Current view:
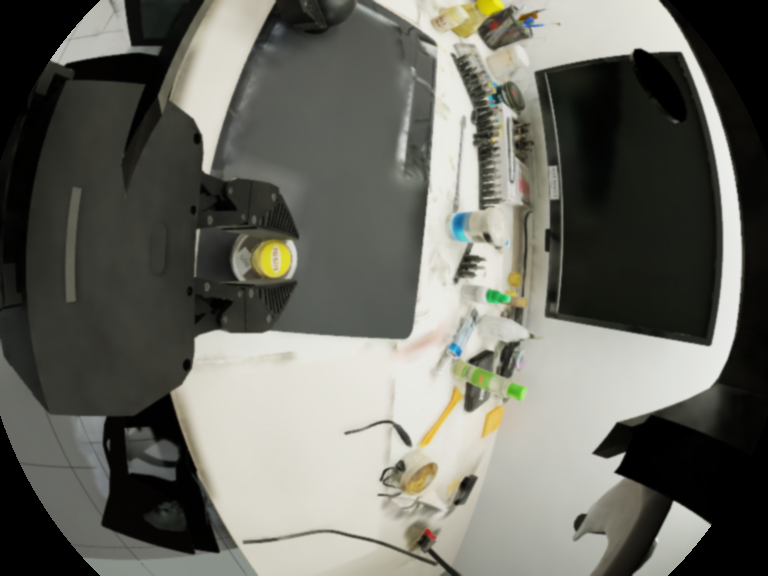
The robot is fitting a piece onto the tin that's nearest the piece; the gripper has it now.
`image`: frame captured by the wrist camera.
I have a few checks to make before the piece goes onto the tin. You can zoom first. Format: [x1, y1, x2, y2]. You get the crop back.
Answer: [210, 230, 310, 330]
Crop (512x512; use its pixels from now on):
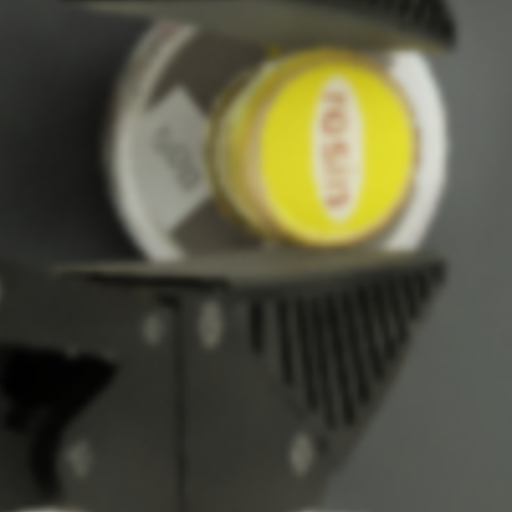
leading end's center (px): (315, 149)
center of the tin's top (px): (305, 152)
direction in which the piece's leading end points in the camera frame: [-0.73, -0.09, 0.68]

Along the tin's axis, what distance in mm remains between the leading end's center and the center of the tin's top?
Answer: Hard to tell when looking along the axis: probably 0 to 24 mm. A side view would help.
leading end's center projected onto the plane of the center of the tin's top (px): (307, 148)
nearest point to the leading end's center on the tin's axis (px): (313, 152)
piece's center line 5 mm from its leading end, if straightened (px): (322, 149)

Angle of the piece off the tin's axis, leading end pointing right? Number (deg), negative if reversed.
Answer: -11
